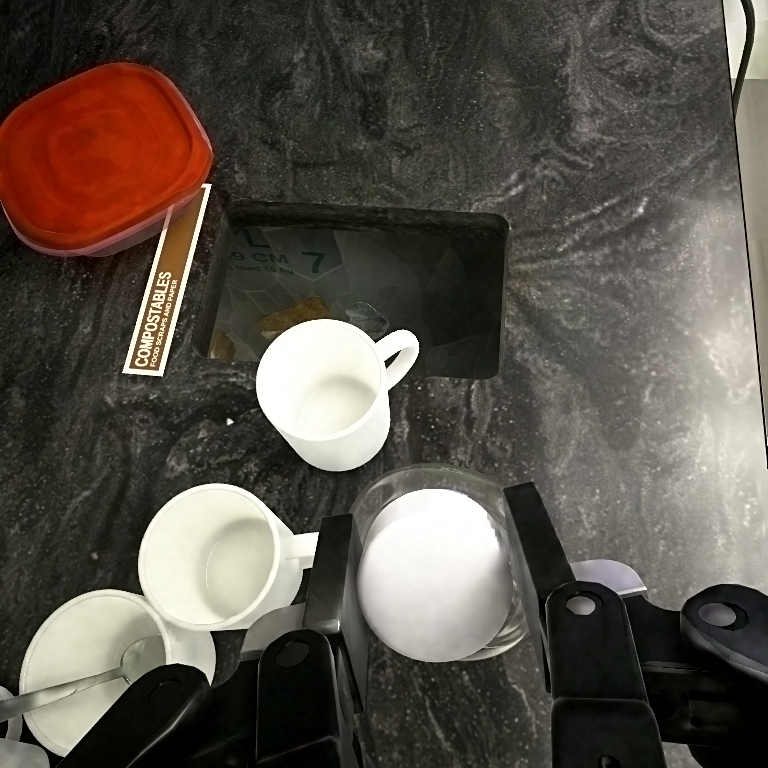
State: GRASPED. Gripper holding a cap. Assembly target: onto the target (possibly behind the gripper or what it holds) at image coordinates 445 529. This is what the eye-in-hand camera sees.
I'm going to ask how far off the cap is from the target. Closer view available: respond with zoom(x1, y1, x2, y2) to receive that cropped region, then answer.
zoom(320, 430, 620, 730)
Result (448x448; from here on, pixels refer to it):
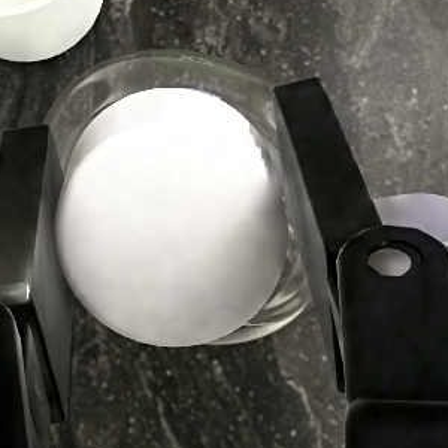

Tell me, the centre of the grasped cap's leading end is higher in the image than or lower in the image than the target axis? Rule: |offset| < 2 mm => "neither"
lower

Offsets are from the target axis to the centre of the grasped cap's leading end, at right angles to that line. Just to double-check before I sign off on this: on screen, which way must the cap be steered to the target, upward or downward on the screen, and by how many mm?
Upward, 8.0 mm

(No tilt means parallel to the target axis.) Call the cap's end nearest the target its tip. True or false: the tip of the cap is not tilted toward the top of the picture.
False

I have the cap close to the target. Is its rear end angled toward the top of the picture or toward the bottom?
Bottom
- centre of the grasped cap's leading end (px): (170, 190)
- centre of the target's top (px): (187, 149)
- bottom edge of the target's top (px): (189, 214)
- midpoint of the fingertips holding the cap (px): (162, 163)
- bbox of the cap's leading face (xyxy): [65, 87, 277, 292]
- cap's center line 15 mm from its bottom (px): (170, 230)
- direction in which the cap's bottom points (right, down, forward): [0.08, -0.09, 0.99]
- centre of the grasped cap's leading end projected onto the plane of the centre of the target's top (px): (170, 199)
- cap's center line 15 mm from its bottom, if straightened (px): (171, 178)
